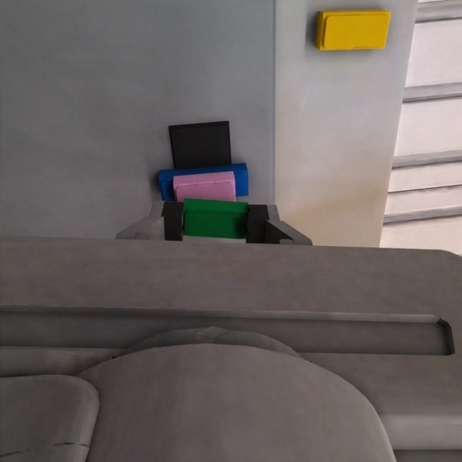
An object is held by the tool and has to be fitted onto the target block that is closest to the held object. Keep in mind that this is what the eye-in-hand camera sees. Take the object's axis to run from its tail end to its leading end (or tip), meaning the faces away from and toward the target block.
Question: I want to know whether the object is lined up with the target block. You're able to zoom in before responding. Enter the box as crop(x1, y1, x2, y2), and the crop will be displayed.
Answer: crop(140, 140, 260, 260)
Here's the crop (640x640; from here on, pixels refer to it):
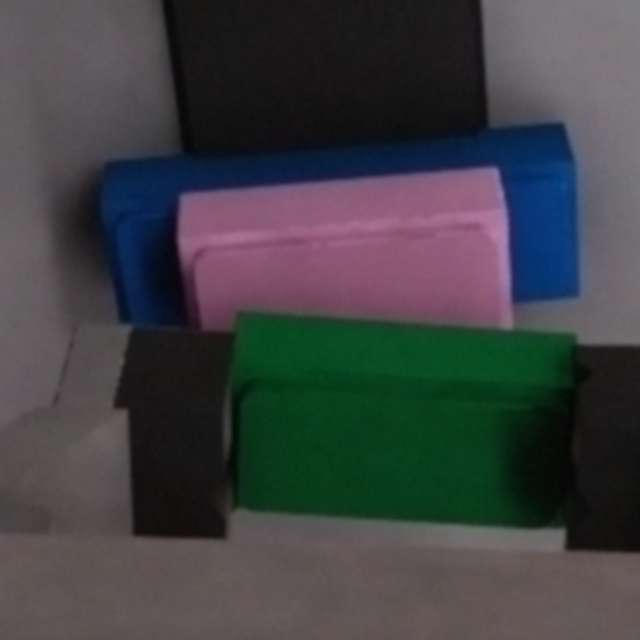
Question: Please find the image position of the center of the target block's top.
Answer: [349, 305]
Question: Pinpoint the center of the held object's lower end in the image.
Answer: [402, 393]
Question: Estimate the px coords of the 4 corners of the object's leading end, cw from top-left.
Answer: [236, 309], [578, 333], [560, 472], [232, 450]
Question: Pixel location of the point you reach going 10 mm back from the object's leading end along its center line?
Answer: [400, 452]
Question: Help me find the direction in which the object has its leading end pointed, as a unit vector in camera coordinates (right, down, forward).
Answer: [-0.01, -0.58, 0.82]
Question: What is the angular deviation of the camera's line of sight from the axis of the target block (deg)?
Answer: 29 degrees
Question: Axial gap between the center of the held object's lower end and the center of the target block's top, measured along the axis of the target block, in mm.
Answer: 10.7 mm
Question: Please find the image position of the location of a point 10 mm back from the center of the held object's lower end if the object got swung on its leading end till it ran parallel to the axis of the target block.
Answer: [409, 449]
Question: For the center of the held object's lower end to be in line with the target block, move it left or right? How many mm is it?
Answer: left, 4.2 mm
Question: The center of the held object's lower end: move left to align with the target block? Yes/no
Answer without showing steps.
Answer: yes
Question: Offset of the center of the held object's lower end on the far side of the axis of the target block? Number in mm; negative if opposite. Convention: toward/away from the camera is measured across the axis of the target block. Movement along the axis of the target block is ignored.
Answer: 4.2
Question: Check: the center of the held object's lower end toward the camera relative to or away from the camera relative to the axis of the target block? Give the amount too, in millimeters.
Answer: away, 4.2 mm
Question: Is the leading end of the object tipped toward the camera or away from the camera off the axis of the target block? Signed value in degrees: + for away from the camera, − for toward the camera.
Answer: -2
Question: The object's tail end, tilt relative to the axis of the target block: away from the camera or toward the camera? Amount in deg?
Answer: away, 2 degrees
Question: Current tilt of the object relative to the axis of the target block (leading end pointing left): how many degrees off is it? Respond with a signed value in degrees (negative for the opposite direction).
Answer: -5
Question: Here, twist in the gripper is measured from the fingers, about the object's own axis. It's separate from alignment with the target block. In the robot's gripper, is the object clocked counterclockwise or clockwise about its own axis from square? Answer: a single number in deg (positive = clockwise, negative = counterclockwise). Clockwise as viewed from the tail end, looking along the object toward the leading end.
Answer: 2
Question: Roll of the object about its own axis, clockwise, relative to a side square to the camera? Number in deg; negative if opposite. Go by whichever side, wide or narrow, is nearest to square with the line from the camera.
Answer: 2
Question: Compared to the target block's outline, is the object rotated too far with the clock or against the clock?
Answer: with
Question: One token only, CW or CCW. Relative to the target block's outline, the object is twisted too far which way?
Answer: CW
